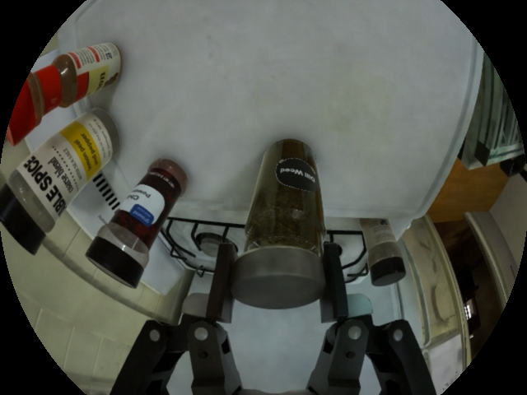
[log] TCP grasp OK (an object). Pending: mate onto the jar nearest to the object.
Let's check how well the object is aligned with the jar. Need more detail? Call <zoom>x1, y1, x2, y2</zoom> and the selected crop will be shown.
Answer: <zoom>200, 200, 380, 380</zoom>
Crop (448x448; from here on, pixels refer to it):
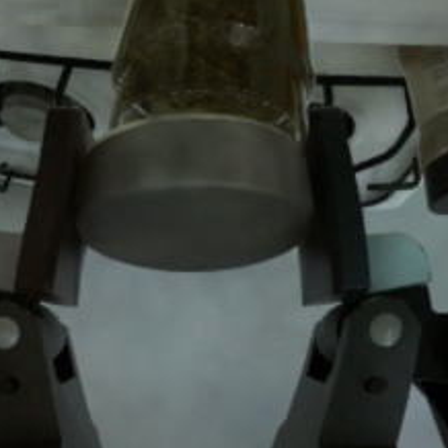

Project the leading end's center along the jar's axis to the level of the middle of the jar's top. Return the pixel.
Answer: [196, 153]

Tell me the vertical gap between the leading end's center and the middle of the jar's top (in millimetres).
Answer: 6

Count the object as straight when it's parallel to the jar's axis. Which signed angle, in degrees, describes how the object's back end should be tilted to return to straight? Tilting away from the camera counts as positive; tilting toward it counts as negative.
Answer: +5°

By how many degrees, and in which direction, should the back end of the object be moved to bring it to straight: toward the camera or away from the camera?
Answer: 5°, away from the camera

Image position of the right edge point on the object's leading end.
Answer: [304, 175]

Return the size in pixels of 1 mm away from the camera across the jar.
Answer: 2.4

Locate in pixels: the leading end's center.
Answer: [193, 178]

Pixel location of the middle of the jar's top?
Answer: [207, 142]

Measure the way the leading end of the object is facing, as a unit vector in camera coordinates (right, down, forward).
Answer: [0.04, -0.62, 0.79]

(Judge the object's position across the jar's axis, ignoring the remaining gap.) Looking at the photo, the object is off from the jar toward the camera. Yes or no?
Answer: No

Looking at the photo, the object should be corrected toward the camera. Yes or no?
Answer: Yes

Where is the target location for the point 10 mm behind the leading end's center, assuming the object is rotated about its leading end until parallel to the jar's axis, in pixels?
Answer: [188, 224]

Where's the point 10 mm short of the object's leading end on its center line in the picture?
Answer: [193, 222]
